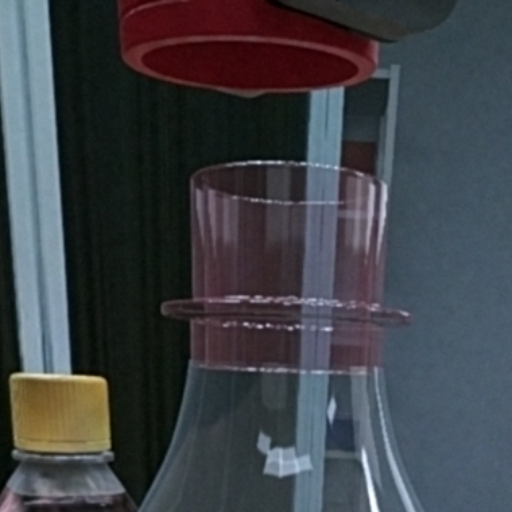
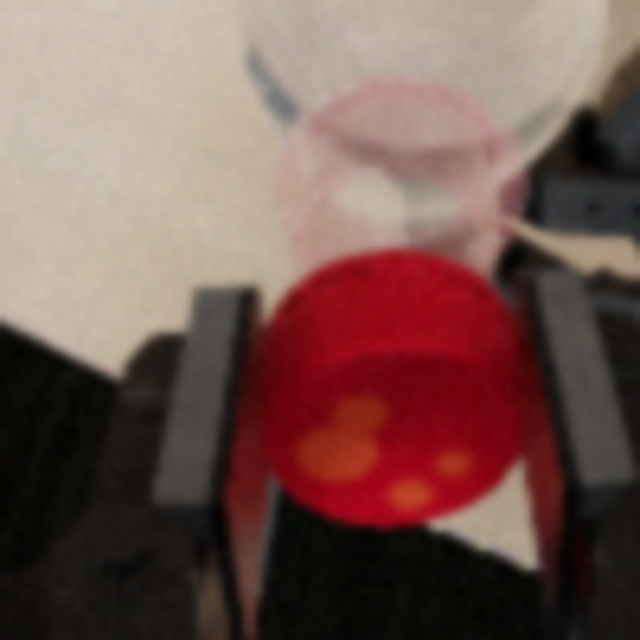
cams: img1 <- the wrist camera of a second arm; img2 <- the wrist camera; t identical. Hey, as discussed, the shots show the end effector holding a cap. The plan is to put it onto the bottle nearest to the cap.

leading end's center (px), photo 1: (251, 67)
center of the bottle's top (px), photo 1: (290, 183)
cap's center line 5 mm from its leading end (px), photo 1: (250, 12)
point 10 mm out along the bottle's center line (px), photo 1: (293, 86)
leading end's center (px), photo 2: (390, 348)
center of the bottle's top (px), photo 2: (393, 255)
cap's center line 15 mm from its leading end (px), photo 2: (395, 441)
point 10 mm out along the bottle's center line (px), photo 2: (389, 304)
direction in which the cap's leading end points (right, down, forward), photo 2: [0.02, -0.51, 0.86]
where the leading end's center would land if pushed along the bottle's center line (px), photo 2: (394, 293)
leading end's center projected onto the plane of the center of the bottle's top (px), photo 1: (249, 176)

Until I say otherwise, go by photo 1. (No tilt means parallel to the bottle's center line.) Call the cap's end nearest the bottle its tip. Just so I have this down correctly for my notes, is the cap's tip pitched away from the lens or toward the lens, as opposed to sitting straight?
Away

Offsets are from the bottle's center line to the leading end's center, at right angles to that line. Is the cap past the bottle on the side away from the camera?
No

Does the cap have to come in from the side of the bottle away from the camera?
No

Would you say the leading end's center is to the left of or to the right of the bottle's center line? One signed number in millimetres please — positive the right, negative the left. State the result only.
-5.1

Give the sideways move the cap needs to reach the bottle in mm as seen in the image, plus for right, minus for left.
+5.1 mm

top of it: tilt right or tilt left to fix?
right

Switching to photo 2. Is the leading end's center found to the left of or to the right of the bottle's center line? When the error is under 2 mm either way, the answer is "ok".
ok
